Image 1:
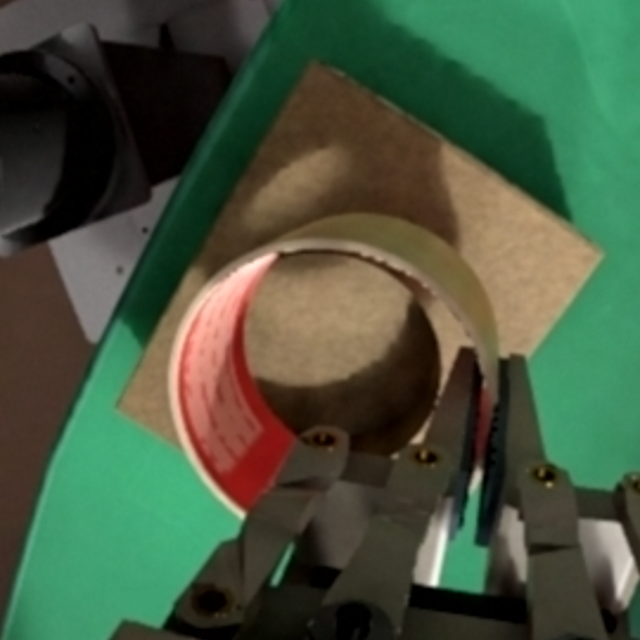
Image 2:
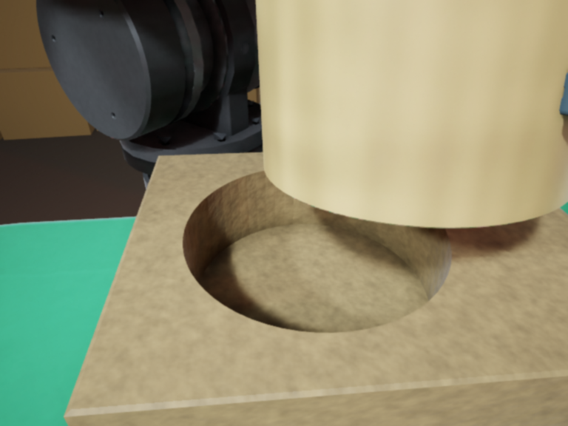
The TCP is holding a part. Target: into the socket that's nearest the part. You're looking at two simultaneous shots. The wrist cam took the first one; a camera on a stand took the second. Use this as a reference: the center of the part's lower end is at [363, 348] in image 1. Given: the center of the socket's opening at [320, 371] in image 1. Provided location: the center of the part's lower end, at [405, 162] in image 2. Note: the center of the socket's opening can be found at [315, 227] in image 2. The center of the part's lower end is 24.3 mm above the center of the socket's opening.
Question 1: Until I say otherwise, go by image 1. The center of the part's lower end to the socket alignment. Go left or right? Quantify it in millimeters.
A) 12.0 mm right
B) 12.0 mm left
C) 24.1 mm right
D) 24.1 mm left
B
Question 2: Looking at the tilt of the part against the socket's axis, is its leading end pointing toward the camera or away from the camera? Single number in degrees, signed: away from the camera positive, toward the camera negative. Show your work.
Leading end at [363, 348]
30 mm back along its center line: [341, 382]
If it were straight, that would be at [357, 390]
The difference has a component of 4.2 px toward the camera
At about 3.48 px/mm, that's 4.2 / 3.48 = 1.2 mm
Its back end leans asin(1.2 / 30) = 2° that way, so its leading end points away from the camera
=> 2
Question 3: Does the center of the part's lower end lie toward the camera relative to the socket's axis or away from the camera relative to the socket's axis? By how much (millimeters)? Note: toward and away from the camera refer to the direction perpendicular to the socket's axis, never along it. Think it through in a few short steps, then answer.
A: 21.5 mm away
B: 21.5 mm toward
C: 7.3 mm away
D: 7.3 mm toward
Image 1: leading end at [363, 348], socket at [320, 371]
Image 2: leading end at [405, 162], socket at [315, 227]
Let g be the gap along the axis, d the offset away from image 1's camera, and s the offset to the right in image 1
s ≈ 12.0 mm
In image 1 it looks -10.2 mm out along the axis: 0.41 g + 0.91 d - 0.06 s = -10.2
In image 2 it looks 20.2 mm out along the axis: 0.8 g - 0.31 d - 0.51 s = 20.2
Solving: g = 24.6 mm, d = -21.5 mm
=> B
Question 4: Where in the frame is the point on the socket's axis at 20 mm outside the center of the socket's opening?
[313, 396]
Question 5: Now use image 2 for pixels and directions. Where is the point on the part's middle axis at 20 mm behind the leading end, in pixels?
[413, 90]
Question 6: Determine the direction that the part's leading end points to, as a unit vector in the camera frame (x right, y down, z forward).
[0.02, 0.90, 0.44]
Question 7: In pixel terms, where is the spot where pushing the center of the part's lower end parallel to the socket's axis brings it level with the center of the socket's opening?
[391, 230]
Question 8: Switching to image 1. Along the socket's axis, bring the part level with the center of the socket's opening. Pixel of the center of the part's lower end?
[367, 321]
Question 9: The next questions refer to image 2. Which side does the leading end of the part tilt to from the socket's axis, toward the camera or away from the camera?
Toward
